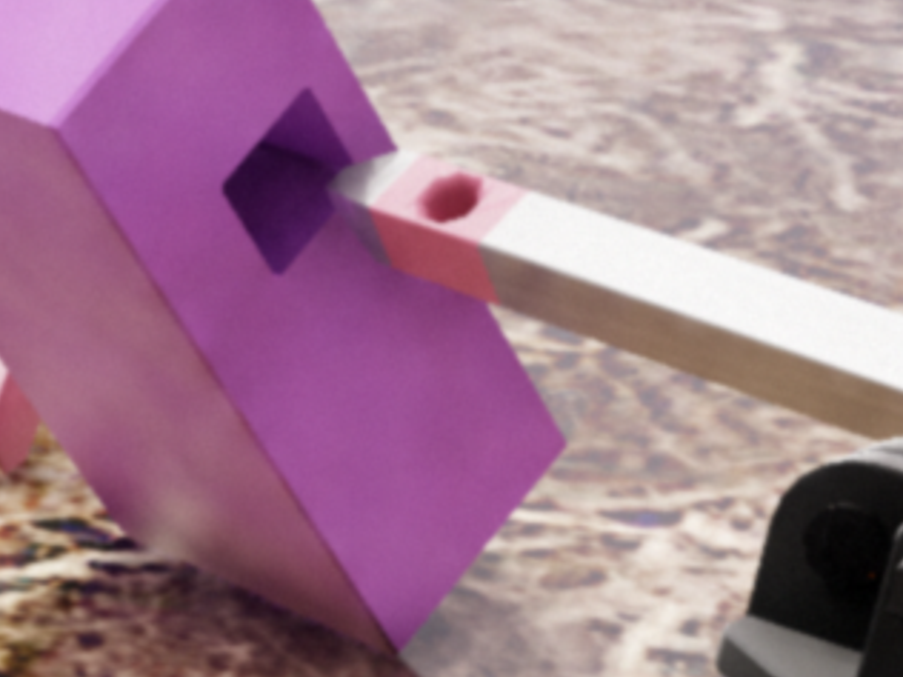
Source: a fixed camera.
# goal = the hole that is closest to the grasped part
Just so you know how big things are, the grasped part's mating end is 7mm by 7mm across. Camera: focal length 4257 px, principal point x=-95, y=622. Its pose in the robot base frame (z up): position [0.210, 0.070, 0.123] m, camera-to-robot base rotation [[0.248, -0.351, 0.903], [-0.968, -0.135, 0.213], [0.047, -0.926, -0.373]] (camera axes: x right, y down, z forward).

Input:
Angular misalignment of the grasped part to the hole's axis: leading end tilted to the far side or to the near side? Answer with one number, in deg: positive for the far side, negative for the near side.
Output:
0

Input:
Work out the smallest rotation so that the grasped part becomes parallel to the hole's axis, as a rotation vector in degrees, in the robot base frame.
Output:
[0, 0, -1]

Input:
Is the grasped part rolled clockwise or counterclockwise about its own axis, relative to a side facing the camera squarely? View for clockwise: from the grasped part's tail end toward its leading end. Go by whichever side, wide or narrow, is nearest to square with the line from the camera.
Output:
Clockwise

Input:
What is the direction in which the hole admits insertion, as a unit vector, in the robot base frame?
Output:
[0.60, 0.80, 0.00]

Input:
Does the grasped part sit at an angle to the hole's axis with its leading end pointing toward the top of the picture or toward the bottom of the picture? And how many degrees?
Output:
0°

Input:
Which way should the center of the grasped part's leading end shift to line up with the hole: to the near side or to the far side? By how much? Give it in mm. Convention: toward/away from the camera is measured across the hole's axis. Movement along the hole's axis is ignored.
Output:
5.1 mm to the near side

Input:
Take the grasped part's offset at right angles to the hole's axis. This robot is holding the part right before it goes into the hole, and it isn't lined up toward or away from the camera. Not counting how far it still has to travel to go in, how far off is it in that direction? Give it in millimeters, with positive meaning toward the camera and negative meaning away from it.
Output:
-5.1 mm

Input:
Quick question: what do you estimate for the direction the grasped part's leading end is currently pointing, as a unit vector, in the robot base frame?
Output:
[0.59, 0.81, 0.00]

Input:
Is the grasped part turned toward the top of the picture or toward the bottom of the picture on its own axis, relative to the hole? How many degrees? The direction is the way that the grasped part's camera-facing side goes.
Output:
7° up

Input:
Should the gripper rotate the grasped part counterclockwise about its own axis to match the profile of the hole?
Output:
Yes

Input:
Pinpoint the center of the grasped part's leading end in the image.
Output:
x=339, y=187

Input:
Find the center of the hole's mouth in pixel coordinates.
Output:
x=292, y=182

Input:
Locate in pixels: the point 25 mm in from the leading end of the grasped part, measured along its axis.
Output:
x=563, y=265

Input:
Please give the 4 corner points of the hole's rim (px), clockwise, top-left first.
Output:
x=307, y=83, x=363, y=178, x=277, y=280, x=219, y=187

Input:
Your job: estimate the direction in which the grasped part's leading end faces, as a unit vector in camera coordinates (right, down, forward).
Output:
[-0.64, -0.32, 0.70]

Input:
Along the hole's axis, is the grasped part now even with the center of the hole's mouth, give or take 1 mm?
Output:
Yes

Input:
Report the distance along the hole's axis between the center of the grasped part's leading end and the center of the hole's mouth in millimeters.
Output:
0.4 mm

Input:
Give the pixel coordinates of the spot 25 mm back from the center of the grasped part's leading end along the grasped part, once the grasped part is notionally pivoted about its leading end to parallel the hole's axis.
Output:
x=562, y=265

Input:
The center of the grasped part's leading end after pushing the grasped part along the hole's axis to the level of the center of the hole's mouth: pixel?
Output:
x=335, y=186

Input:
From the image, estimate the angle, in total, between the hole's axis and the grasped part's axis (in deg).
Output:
1
